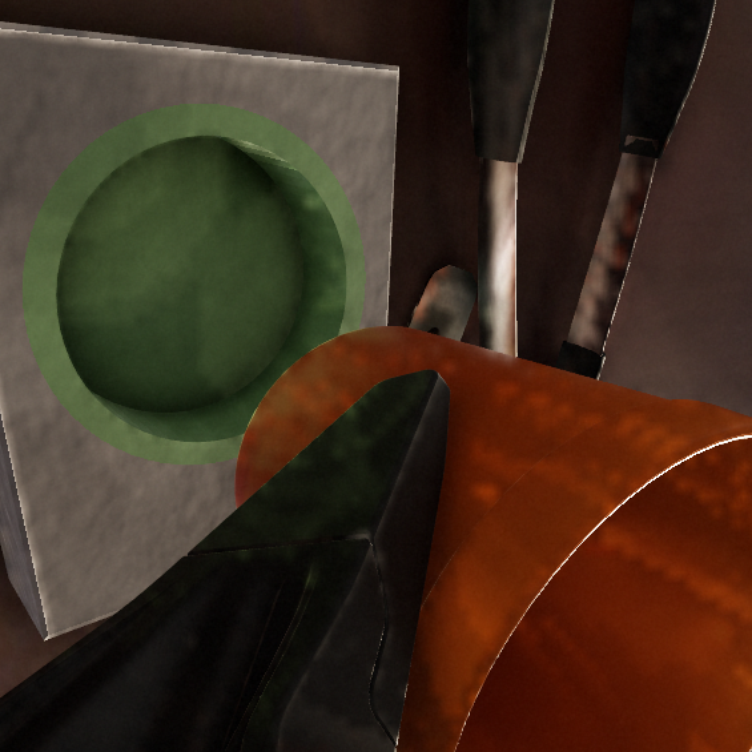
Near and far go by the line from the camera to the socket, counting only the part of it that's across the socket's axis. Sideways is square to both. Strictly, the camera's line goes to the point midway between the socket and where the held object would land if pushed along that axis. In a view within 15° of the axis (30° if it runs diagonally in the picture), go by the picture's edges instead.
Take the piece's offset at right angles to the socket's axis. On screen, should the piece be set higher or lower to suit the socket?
higher

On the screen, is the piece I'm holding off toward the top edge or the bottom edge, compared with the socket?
bottom

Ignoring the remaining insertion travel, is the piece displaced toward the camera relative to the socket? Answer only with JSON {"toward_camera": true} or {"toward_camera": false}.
{"toward_camera": false}

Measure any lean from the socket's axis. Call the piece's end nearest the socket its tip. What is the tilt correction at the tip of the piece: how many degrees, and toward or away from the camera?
8° toward the camera

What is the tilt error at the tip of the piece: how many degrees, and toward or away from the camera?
8° away from the camera

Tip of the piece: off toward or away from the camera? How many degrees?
Away, 8°
